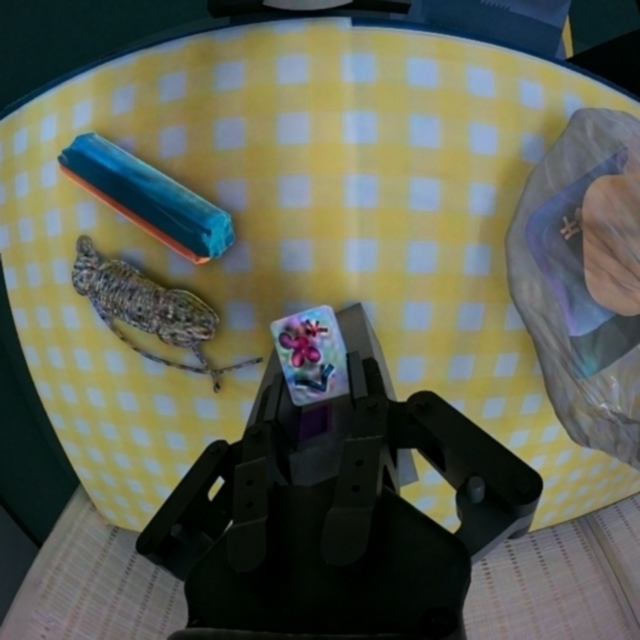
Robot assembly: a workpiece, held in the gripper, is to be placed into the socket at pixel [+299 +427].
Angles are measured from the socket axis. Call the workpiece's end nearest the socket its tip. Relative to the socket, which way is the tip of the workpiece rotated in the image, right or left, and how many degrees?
Left, 15 degrees
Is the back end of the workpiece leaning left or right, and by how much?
Right, 15°
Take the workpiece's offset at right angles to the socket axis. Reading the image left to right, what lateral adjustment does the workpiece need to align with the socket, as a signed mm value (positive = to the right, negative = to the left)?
-20.3 mm
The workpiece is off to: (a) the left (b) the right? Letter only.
b
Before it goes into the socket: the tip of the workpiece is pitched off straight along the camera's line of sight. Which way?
Toward the lens
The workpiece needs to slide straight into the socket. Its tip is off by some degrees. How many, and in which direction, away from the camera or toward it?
18 degrees, toward the camera.
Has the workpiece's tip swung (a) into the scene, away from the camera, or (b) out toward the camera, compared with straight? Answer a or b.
b
